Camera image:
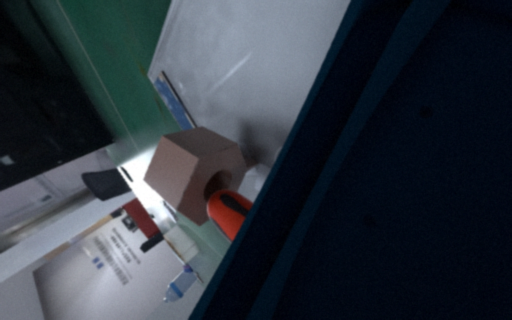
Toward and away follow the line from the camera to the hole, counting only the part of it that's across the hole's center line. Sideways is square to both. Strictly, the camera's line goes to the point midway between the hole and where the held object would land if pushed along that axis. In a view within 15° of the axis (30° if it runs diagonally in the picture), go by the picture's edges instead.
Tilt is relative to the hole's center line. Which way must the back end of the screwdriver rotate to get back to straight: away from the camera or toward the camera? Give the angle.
Away from the camera, 5°
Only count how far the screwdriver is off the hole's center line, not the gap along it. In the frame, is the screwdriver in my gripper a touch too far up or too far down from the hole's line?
down
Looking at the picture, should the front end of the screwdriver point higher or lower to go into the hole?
lower
